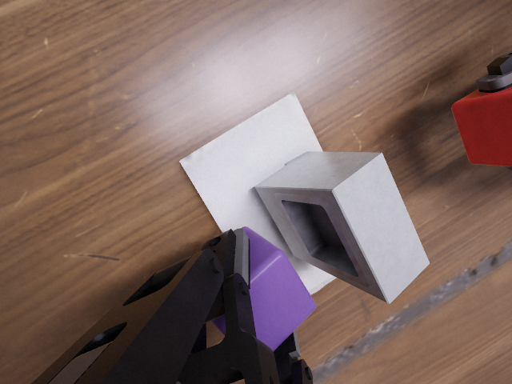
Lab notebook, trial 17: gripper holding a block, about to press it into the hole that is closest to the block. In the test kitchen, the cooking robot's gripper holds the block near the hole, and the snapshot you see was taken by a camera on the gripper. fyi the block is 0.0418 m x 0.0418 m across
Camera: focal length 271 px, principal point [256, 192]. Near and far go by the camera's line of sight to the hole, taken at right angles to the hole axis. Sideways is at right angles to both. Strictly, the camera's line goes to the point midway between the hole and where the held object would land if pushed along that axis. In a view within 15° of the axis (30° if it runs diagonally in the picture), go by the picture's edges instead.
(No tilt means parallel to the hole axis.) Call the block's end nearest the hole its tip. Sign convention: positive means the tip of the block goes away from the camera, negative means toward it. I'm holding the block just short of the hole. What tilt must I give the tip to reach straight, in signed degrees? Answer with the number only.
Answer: 2.8

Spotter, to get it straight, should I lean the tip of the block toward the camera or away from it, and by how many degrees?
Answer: Away from the camera, 2.8°

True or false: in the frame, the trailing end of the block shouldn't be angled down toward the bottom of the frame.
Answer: True
